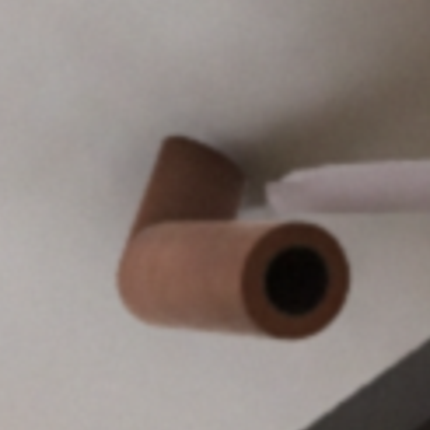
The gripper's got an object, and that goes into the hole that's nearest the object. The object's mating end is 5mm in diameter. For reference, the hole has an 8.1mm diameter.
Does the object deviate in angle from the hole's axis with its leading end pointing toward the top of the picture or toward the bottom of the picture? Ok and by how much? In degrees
0.1° down
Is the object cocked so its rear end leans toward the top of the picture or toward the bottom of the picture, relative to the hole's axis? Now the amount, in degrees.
0.1° up
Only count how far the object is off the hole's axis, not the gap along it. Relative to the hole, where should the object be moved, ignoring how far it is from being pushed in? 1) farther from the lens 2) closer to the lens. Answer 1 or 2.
1
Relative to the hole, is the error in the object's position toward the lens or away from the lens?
Toward the lens
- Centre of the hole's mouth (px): (296, 280)
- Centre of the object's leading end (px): (269, 192)
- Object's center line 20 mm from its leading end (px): (354, 188)
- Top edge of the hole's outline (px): (298, 246)
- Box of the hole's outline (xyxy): [265, 247, 327, 314]
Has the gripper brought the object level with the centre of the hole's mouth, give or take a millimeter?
No
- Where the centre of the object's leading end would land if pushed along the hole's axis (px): (201, 194)
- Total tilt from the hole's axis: 0.2°
